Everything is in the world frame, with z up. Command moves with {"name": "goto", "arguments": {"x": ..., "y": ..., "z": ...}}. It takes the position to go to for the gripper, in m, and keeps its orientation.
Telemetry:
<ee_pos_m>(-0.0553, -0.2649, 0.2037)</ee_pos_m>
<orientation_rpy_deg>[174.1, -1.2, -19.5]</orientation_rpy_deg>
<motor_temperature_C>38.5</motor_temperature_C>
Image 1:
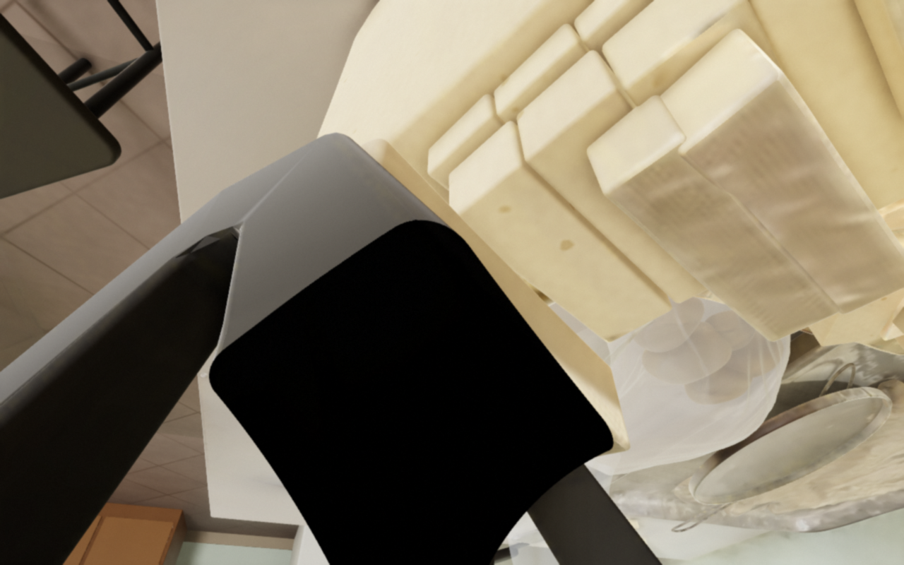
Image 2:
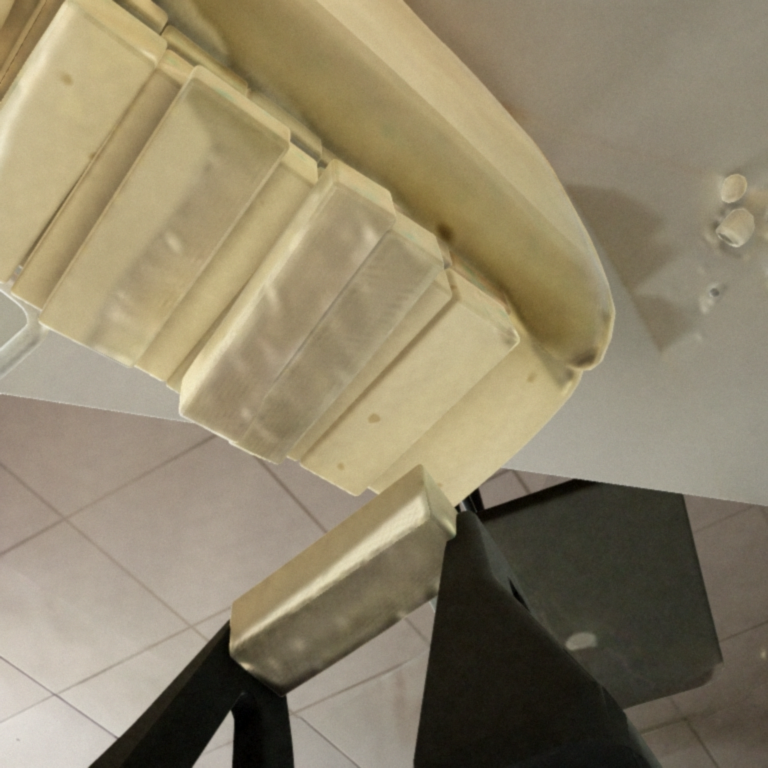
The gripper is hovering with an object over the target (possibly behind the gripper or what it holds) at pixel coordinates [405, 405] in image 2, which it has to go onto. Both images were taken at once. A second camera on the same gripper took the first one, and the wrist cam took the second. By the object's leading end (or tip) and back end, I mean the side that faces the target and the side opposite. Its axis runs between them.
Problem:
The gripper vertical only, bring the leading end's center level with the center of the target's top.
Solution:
{"name": "goto", "arguments": {"x": -0.0553, "y": -0.2649, "z": 0.1848}}

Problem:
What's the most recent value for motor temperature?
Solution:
38.5 C
